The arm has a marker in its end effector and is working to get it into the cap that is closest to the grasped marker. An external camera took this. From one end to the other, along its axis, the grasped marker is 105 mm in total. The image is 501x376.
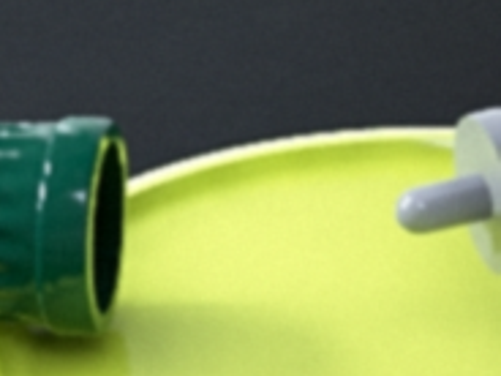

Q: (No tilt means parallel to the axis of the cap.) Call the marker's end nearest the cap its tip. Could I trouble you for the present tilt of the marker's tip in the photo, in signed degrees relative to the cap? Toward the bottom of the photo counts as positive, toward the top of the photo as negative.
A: +16°

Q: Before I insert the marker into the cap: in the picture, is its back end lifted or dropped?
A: Lifted

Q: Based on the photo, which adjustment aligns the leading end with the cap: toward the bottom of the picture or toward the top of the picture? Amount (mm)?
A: down, 2.1 mm

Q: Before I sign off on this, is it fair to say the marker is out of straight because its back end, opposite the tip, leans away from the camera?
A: Yes

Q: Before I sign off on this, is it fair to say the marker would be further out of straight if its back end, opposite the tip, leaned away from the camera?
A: Yes

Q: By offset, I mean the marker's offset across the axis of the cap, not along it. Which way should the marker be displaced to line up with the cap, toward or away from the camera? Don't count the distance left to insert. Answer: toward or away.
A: away

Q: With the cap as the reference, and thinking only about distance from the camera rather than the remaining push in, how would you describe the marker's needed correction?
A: Further from the camera
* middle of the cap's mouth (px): [108, 227]
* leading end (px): [396, 217]
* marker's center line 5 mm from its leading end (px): [454, 203]
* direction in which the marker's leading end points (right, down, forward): [-0.97, 0.23, -0.07]

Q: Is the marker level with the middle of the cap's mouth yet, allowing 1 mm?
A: no
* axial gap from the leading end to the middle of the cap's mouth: 24.6 mm
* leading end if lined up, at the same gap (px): [400, 243]
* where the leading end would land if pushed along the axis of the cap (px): [99, 202]
